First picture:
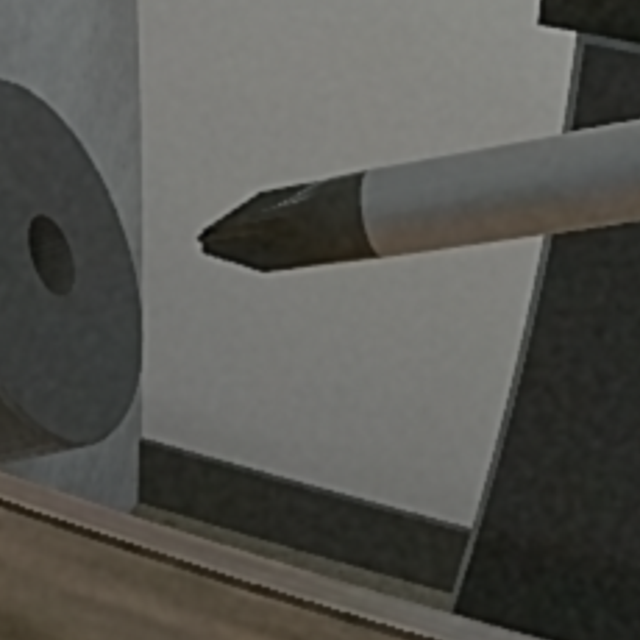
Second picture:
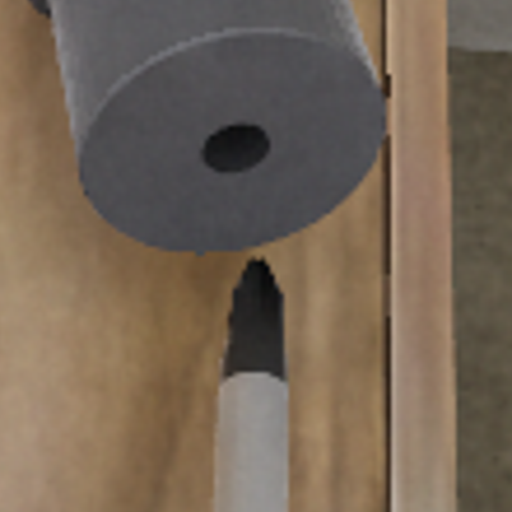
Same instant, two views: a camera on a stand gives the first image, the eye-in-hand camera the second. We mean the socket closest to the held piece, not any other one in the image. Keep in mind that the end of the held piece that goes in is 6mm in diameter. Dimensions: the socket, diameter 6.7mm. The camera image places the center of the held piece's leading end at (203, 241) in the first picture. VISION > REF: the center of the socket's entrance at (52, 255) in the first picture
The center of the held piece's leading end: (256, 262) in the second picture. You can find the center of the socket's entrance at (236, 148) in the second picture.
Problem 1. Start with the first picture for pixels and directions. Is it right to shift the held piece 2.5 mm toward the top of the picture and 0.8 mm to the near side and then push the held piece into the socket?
No. Swing the held piece's rear end 7.3° toward the top of the picture and 10.4° to the far side, pivoting on its leading end. Then make that move, and guide it straight in.
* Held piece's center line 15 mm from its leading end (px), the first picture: (391, 211)
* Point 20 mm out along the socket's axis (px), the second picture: (278, 311)
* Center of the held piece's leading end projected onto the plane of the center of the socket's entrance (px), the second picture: (233, 168)
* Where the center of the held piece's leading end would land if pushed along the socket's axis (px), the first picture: (66, 285)
